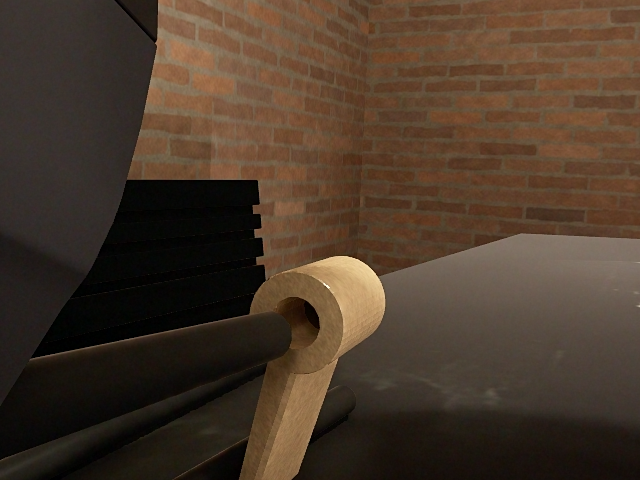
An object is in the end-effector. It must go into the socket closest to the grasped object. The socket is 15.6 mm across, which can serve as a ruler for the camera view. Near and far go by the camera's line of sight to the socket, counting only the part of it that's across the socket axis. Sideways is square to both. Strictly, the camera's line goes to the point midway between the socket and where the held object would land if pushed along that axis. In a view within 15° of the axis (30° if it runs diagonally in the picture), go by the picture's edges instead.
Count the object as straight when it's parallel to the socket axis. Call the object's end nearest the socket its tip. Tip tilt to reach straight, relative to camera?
3° toward the camera.
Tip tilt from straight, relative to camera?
3° away from the camera.
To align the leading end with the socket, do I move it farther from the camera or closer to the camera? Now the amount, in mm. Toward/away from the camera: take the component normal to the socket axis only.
closer, 0.3 mm
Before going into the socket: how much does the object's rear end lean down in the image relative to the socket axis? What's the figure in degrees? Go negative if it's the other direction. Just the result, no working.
-5
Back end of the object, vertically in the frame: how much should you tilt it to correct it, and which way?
5°, down
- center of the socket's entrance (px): (295, 323)
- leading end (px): (272, 334)
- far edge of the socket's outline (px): (273, 333)
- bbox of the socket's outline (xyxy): [270, 296, 319, 349]
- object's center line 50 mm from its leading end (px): (169, 363)
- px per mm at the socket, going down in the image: 3.4
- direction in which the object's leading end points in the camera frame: [0.36, 0.01, 0.93]
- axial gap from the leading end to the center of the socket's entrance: 14.6 mm
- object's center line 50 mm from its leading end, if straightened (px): (167, 386)
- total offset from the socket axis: 0.4 mm
